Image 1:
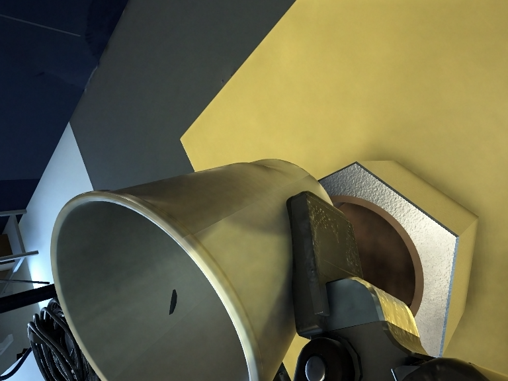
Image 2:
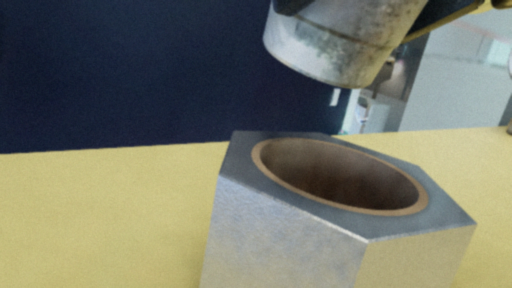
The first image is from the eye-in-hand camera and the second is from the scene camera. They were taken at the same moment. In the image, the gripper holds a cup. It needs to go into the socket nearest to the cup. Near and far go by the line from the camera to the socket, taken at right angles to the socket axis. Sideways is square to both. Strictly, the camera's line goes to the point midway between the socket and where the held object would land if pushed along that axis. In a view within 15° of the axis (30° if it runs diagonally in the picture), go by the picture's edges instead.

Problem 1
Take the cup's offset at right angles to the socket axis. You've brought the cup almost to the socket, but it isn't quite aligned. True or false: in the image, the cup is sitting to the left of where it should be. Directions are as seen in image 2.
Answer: True
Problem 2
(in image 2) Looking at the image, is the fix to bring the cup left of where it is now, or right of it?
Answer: The fix is to bring it right.
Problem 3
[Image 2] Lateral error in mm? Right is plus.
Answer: -18.5 mm
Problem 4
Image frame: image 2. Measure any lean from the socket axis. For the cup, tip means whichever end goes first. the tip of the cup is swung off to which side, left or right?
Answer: left
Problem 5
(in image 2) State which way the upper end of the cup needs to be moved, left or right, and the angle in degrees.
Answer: Left, 11 degrees
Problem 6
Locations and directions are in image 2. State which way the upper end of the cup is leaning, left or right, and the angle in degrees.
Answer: Right, 11 degrees
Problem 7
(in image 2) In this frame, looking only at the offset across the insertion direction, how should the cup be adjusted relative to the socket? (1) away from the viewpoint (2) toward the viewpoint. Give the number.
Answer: 2
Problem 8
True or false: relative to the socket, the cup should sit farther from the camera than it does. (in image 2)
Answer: False
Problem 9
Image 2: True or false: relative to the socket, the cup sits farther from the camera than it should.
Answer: True
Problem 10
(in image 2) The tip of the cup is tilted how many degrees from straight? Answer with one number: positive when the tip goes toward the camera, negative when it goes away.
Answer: -10°
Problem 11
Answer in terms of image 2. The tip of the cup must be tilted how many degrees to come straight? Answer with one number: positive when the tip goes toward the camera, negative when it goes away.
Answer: +10°
